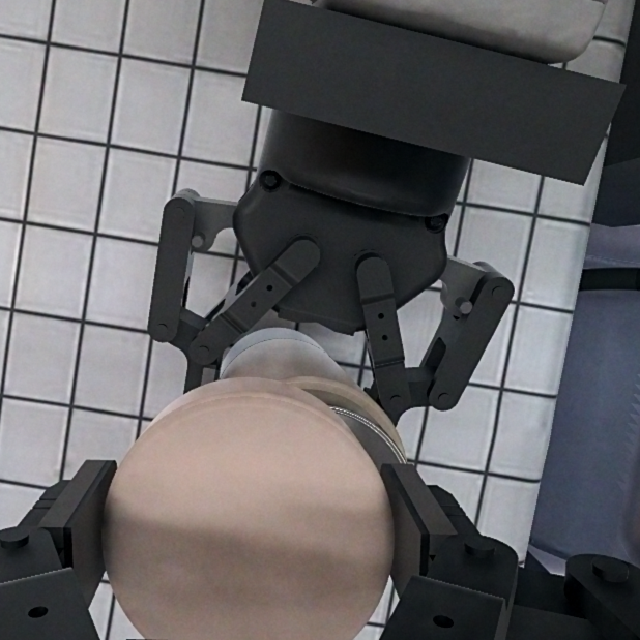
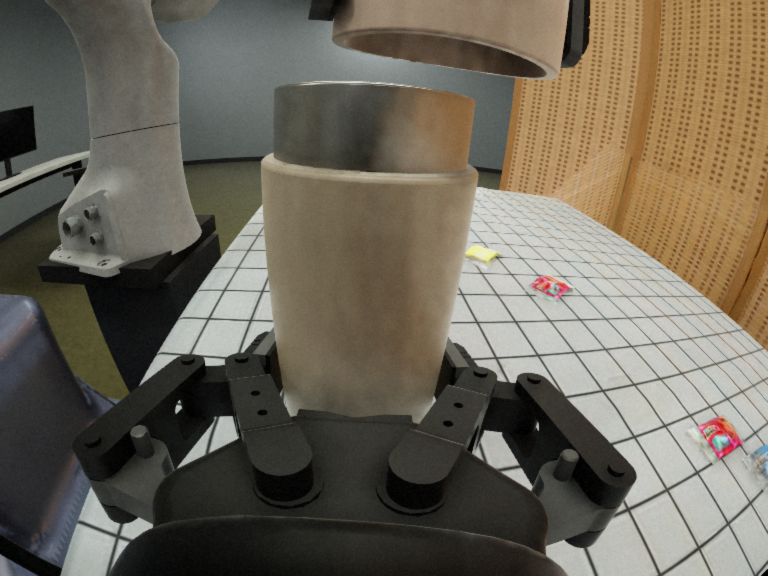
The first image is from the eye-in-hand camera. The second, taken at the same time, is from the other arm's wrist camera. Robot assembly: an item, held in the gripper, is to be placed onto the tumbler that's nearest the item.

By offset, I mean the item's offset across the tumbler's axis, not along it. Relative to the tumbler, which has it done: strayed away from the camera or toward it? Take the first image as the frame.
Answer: toward
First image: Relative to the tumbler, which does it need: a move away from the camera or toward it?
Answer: away
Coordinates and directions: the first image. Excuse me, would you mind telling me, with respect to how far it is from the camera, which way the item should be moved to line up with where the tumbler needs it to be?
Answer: Farther from the camera
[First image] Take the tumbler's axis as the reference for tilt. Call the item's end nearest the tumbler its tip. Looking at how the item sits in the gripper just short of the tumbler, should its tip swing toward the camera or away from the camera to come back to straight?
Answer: Its tip should swing 3° toward the camera.
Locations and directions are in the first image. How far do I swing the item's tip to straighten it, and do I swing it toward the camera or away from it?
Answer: 3°, toward the camera
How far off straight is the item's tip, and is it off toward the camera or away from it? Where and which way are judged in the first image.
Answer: 3°, away from the camera
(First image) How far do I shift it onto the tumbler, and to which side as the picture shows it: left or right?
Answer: 16.7 mm to the right
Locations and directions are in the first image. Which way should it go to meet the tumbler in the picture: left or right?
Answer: Right
